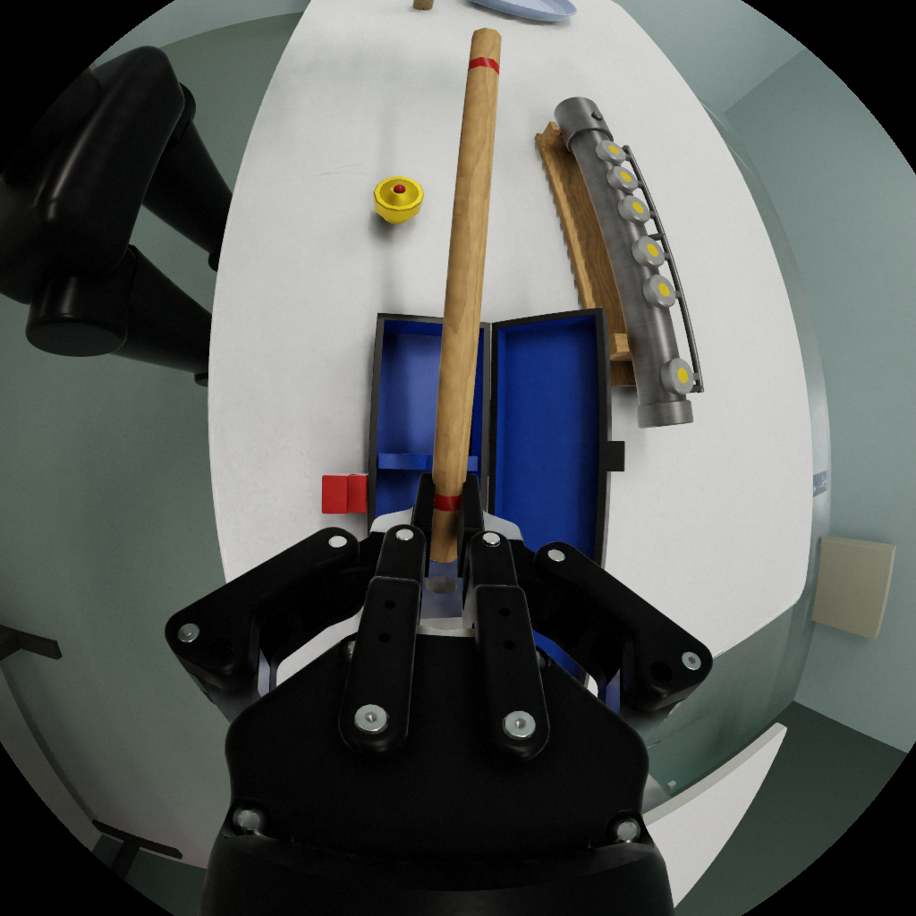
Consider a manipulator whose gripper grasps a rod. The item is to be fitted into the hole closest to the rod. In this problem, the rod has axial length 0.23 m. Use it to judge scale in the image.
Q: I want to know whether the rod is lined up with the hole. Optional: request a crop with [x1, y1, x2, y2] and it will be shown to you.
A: [370, 450, 550, 630]
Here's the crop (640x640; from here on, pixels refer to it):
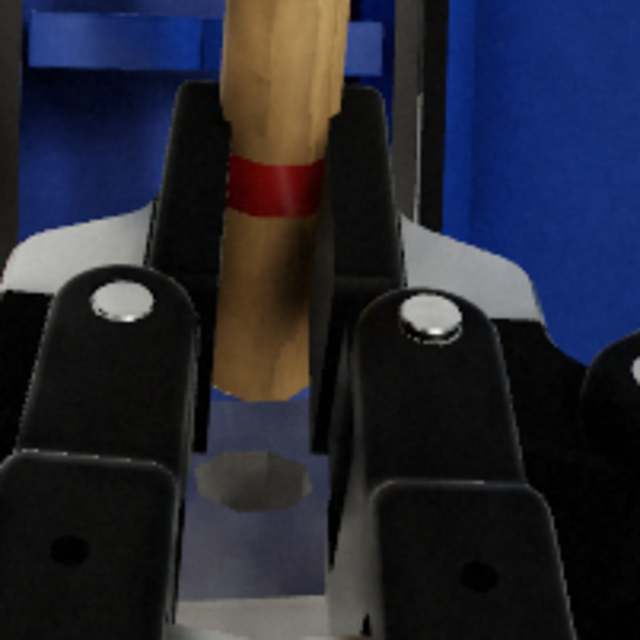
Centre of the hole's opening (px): (253, 480)
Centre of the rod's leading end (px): (258, 377)
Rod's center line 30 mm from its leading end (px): (276, 133)
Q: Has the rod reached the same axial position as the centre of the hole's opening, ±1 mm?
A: No
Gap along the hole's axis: 11 mm
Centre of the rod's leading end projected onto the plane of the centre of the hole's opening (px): (253, 461)
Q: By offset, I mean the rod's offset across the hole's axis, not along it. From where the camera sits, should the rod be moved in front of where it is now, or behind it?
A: in front
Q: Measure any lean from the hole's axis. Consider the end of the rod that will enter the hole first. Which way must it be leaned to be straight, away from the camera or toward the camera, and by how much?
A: Toward the camera, 4°
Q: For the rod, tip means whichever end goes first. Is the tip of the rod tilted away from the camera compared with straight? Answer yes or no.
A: yes
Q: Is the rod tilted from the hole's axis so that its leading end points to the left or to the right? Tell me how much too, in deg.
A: Left, 1 degree
